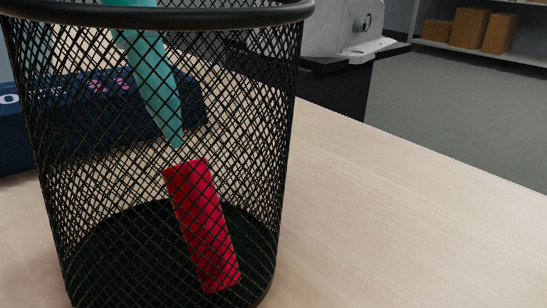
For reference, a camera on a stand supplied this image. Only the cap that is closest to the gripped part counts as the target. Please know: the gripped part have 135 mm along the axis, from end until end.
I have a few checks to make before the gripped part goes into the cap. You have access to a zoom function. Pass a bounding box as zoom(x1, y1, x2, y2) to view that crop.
zoom(120, 80, 270, 230)
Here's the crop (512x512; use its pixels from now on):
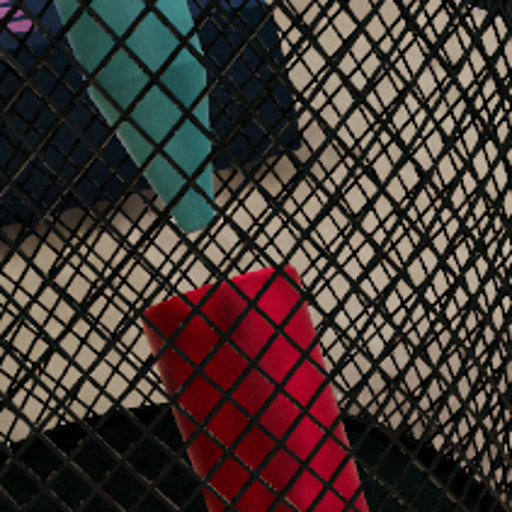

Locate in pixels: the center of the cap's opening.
(217, 289)

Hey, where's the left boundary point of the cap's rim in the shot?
(150, 310)

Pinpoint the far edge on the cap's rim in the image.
(219, 295)

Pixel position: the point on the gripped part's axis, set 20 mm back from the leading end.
(130, 27)

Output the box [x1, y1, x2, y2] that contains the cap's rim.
[151, 267, 282, 310]

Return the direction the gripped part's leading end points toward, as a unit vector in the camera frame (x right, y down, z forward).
[0.30, 0.95, 0.11]

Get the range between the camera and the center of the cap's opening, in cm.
14.3 cm

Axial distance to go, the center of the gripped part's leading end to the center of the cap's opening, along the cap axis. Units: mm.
4.8 mm

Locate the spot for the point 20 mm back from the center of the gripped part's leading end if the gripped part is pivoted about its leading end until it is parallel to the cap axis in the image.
(135, 32)

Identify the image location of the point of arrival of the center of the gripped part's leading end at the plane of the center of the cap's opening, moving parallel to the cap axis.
(216, 278)

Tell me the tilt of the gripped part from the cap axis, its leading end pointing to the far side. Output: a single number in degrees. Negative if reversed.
9

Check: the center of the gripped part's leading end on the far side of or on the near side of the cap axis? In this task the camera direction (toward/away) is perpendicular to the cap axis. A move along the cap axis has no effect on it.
Near side

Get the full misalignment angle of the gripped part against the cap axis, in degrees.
9°
